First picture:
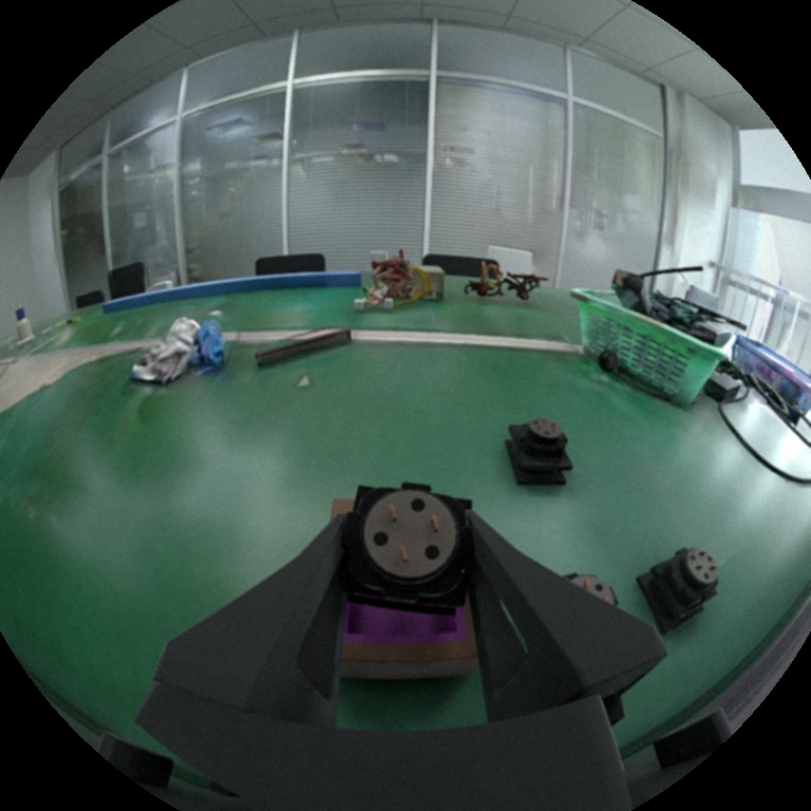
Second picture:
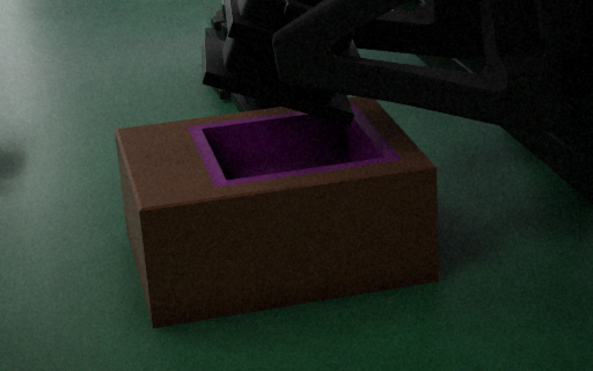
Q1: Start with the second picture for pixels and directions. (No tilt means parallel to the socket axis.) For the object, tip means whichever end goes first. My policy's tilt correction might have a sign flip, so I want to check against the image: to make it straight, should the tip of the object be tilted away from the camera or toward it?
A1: The tip should be tilted away from the camera.
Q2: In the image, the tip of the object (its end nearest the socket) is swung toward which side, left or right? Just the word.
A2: left
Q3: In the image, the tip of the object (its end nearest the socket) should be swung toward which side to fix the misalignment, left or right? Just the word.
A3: right
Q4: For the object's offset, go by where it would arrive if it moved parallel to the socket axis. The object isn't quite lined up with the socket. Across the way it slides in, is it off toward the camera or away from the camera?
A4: away
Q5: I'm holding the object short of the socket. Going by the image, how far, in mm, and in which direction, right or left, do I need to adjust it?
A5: 3.9 mm, right
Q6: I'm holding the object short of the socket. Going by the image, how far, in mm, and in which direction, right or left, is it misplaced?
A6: 3.9 mm, left
